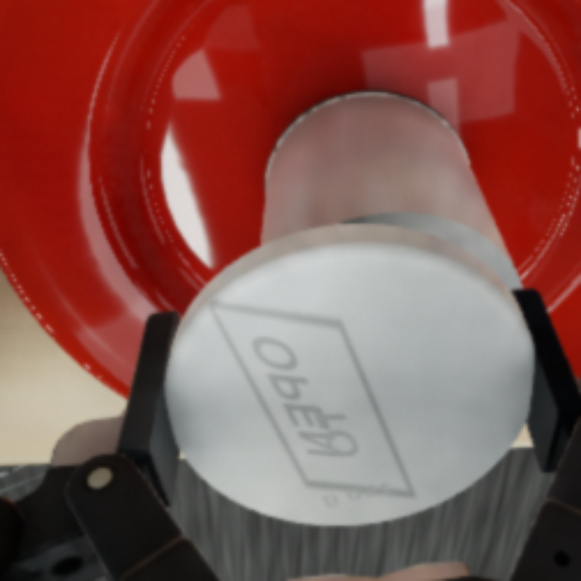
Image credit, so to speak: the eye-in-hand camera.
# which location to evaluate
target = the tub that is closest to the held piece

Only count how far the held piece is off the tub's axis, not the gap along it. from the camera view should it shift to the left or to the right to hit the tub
to the right

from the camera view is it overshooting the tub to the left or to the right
to the left

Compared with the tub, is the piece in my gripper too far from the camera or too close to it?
It's too close to the camera.

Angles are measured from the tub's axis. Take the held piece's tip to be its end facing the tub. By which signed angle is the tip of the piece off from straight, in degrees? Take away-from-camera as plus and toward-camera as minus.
+1.7°
